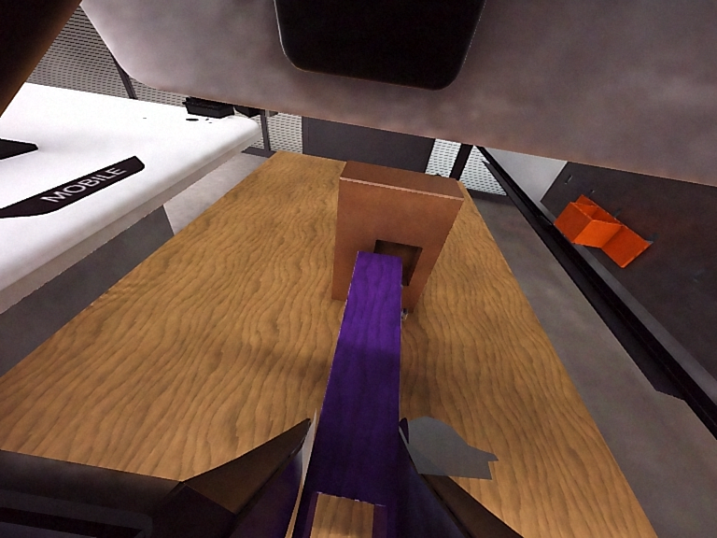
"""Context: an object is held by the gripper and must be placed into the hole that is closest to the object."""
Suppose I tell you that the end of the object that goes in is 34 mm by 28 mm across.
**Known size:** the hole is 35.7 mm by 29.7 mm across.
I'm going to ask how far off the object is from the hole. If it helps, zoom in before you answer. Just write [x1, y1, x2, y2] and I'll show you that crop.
[240, 190, 550, 500]
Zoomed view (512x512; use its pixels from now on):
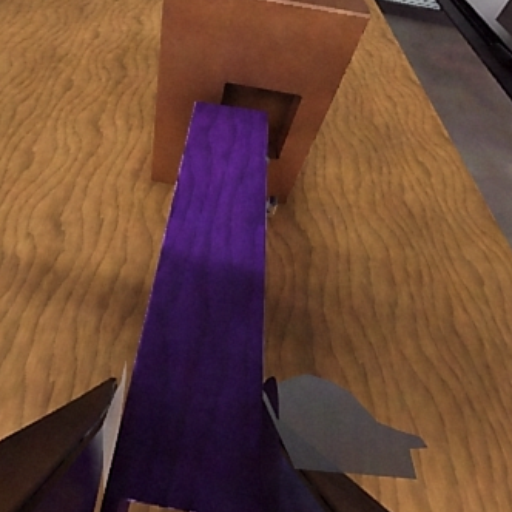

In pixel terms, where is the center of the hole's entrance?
(253,123)

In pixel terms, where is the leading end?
(226,136)

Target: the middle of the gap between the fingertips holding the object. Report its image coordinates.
(187,413)

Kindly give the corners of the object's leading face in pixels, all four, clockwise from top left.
(195,99), (268,110), (252,169), (189,159)

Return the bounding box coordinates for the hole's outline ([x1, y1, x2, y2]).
[211, 82, 302, 160]

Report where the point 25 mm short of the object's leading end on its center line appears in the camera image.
(220,184)

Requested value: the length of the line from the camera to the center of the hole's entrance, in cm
16.2 cm

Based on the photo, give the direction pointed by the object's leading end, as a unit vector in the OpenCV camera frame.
[0.14, -0.68, 0.72]

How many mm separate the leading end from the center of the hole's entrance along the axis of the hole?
4.5 mm

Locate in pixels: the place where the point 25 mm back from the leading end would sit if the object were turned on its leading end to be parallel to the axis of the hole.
(221,183)

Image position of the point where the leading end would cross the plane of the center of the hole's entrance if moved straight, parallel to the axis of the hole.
(226,129)

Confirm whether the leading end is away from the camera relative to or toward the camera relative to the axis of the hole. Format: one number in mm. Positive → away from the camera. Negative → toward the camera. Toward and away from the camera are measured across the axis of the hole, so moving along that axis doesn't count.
3.9

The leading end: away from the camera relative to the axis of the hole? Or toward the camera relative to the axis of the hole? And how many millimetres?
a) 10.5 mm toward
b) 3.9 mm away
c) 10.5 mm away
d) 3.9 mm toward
b

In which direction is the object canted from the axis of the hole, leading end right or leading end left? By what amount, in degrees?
1.2° right

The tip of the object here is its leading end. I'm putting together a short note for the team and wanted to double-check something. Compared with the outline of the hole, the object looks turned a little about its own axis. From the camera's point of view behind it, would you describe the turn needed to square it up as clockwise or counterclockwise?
Clockwise

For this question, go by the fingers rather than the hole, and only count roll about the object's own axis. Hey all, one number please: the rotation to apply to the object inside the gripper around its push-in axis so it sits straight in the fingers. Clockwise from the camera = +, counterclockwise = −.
2.9°

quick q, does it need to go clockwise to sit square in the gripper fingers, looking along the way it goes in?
yes

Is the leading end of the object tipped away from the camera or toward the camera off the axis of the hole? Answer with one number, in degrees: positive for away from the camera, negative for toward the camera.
-1.7

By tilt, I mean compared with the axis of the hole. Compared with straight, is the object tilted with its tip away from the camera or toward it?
It's tilted with its tip toward the camera.
